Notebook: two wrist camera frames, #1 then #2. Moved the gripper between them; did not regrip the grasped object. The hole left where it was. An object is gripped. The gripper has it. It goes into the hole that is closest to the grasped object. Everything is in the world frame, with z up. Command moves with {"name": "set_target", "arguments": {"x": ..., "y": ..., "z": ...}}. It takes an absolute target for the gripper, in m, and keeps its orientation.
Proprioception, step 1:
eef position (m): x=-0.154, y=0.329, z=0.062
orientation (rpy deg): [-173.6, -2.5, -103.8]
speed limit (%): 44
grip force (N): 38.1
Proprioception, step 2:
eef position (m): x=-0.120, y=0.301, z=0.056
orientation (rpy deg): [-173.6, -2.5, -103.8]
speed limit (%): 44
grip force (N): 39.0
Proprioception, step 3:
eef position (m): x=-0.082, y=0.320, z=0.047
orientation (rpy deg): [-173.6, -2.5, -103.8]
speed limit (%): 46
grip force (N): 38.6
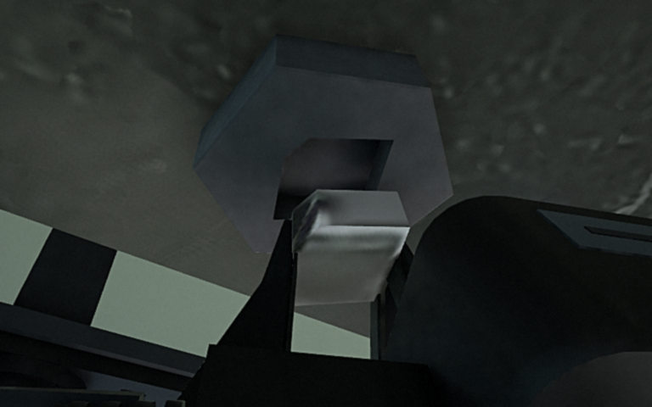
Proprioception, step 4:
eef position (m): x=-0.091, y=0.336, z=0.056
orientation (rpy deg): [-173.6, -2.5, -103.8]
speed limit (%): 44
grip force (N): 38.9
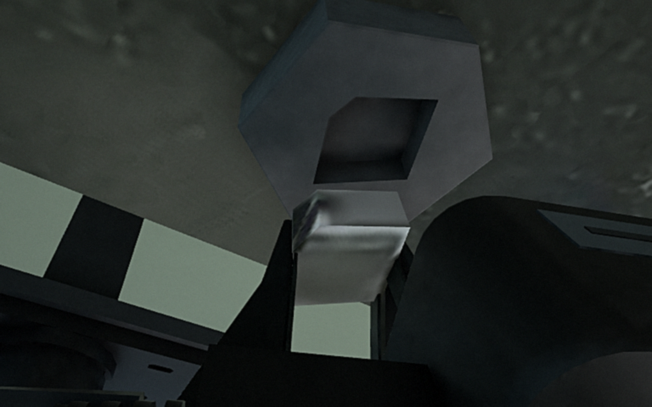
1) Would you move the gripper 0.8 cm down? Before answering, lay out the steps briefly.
Now at x=-0.091, y=0.336, z=0.056
Move by x=0.000, y=0.000, z=-0.008
x: -0.091 + 0.000 = -0.091
y: 0.336 + 0.000 = 0.336
z: 0.056 - 0.008 = 0.048
Final answer: {"name": "set_target", "arguments": {"x": -0.091, "y": 0.336, "z": 0.048}}
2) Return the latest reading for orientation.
[-173.6, -2.5, -103.8]
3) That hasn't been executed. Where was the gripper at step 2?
x=-0.120, y=0.301, z=0.056
